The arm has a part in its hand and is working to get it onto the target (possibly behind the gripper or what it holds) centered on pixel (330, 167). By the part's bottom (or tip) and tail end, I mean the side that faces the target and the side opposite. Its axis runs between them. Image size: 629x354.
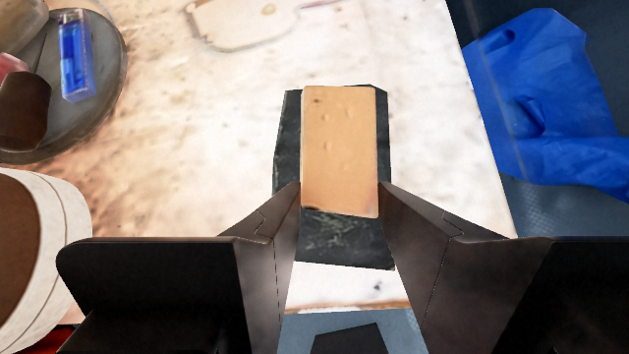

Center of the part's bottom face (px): [334, 150]
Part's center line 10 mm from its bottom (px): [337, 144]
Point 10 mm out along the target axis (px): [329, 162]
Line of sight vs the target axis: 17.1 degrees
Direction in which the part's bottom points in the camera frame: [-0.06, 0.16, 0.99]
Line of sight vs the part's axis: 17.2 degrees
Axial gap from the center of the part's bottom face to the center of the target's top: 20 mm
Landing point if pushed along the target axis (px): [335, 162]
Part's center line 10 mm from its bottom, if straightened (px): [333, 142]
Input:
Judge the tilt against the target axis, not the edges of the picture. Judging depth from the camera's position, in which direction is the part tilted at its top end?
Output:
Toward the camera's position
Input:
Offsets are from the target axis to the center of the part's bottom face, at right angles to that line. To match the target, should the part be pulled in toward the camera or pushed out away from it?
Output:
Pulled in
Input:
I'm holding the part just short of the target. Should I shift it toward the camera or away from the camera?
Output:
I should shift it toward the camera.
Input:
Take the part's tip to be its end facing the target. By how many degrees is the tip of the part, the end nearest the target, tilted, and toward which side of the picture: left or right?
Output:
9.5° to the left
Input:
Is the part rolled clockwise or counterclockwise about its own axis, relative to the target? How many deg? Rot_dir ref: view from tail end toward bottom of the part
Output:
1.4 degrees counterclockwise
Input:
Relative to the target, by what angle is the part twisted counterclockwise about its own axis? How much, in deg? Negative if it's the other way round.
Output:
1.4
